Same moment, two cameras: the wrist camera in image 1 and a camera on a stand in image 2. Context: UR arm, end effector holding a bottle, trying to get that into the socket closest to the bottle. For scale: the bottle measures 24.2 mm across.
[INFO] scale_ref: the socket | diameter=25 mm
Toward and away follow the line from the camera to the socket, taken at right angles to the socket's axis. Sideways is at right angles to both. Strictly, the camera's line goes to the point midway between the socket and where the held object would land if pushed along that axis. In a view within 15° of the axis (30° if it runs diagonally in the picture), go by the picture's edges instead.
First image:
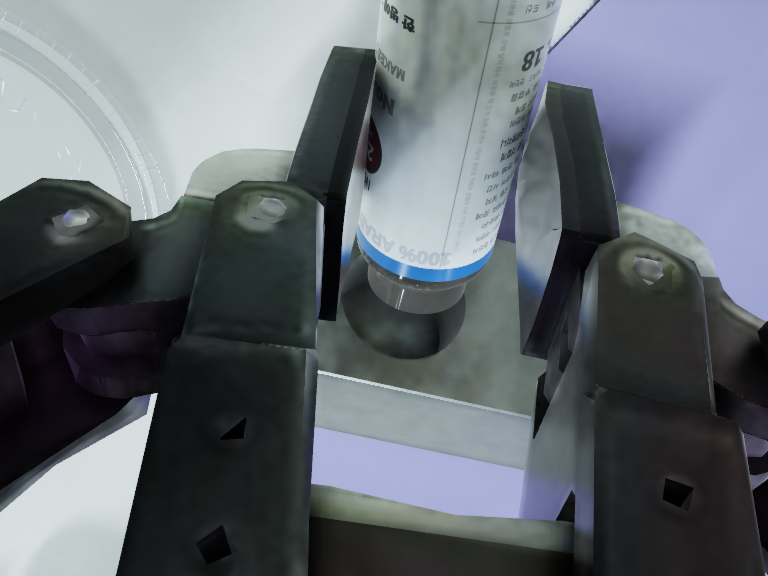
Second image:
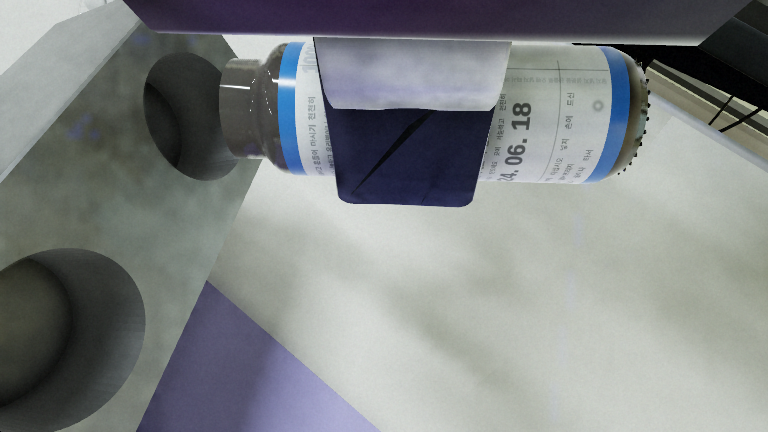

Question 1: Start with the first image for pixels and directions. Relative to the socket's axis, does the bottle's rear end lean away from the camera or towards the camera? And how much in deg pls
17° away
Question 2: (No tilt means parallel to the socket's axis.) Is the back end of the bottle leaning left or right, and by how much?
Left, 14°
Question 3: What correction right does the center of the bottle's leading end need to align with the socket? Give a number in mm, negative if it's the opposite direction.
0
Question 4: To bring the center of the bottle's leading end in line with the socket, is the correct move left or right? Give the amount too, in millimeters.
0 mm
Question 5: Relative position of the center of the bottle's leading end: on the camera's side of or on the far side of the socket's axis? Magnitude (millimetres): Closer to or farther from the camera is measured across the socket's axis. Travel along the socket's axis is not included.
0 mm
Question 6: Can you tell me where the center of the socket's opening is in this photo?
(404, 298)
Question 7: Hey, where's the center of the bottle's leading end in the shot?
(416, 278)
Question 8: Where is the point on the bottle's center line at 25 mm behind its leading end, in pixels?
(437, 167)
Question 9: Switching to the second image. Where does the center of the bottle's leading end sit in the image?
(239, 109)
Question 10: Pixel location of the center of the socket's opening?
(200, 117)
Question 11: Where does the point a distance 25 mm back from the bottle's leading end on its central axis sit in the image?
(371, 112)
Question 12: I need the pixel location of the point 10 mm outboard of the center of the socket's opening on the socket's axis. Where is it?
(239, 109)
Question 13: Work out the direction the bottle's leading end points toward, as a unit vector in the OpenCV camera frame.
[-1.00, -0.03, 0.05]
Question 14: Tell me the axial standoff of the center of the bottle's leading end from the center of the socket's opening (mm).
10
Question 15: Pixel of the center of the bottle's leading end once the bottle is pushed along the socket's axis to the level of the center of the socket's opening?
(200, 117)
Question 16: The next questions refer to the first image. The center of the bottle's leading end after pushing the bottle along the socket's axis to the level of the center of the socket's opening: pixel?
(404, 298)
